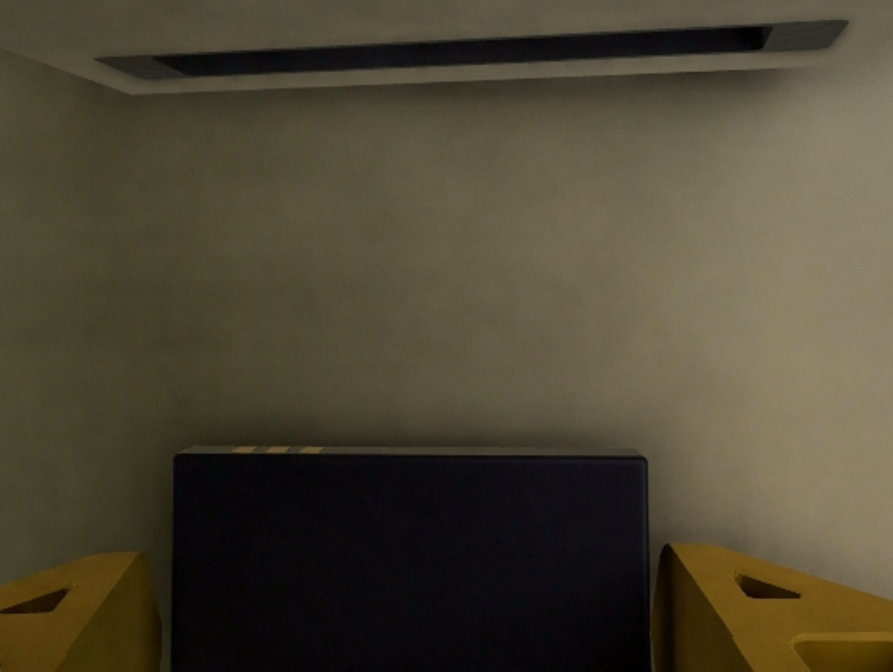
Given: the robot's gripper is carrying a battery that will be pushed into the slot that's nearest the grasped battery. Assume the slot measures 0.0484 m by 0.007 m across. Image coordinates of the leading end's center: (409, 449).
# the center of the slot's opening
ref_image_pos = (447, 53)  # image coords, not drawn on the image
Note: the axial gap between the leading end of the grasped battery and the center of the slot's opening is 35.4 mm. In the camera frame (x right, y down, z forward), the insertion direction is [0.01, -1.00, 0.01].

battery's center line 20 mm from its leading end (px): (409, 648)
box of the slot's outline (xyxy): [147, 25, 774, 76]
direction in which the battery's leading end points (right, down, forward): [0.00, -1.00, 0.05]
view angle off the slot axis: 76°
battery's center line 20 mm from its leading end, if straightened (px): (407, 645)
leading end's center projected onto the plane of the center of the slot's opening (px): (411, 104)
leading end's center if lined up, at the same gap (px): (444, 500)

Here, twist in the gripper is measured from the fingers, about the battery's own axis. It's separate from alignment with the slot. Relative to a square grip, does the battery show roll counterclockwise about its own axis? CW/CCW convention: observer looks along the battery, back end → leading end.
yes

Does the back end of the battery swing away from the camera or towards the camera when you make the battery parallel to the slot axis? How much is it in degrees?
away, 2°

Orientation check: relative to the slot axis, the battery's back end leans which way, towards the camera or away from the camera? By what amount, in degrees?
towards, 2°

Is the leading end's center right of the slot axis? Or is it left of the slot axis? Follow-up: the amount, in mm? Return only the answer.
left, 3.2 mm

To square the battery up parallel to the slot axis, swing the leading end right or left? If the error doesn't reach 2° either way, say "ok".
ok

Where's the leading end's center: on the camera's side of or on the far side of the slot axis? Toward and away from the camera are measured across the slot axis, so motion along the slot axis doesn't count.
far side

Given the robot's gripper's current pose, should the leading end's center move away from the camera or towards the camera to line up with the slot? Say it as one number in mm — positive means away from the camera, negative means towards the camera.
-21.0

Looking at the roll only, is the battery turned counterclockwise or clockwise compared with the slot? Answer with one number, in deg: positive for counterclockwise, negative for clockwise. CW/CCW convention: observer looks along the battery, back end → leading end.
-9
